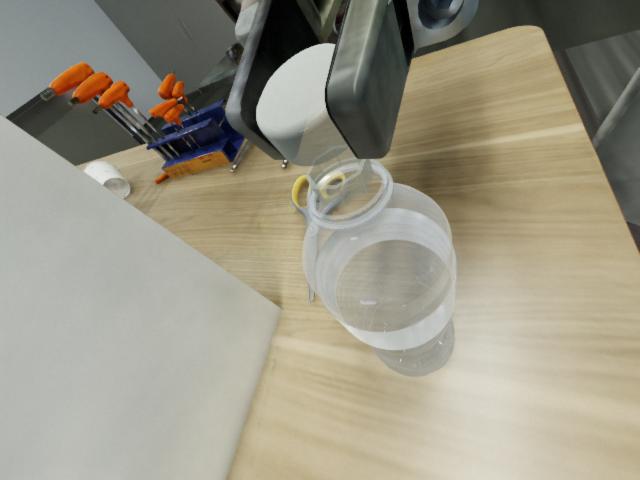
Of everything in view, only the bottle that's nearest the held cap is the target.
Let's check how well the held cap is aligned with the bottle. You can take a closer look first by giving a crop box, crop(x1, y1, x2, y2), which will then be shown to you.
crop(210, 20, 410, 220)
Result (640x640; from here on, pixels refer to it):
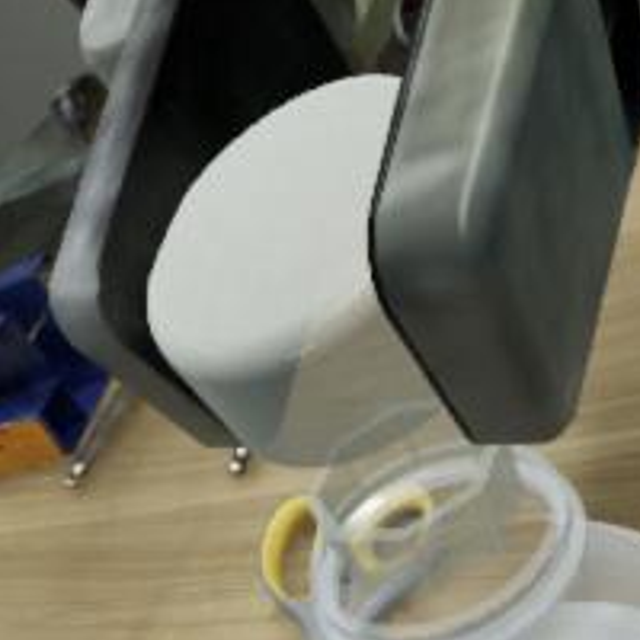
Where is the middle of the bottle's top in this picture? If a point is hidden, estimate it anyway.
[400, 465]
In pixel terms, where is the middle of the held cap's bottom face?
[356, 330]
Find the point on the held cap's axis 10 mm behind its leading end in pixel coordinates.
[291, 227]
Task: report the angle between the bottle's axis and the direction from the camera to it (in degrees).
54.5 degrees
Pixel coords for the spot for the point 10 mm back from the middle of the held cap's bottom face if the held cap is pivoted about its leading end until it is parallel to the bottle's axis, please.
[302, 204]
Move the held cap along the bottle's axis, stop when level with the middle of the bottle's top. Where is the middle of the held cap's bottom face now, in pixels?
[416, 470]
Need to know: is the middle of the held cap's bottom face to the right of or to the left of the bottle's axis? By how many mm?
Right, 1.2 mm
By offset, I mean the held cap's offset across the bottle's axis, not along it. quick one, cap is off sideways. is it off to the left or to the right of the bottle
to the right
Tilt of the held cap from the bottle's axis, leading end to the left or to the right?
Right
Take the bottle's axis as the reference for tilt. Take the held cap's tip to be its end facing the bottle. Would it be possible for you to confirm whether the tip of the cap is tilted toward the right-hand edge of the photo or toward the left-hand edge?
It is tilted toward the right-hand edge.
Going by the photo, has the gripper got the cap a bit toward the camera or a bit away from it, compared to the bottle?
A bit toward the camera, 1.9 mm.
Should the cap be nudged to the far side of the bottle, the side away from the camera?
Yes
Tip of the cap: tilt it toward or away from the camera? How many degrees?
Toward, 11.2°
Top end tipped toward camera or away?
toward
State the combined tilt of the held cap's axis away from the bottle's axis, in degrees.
13.5 degrees
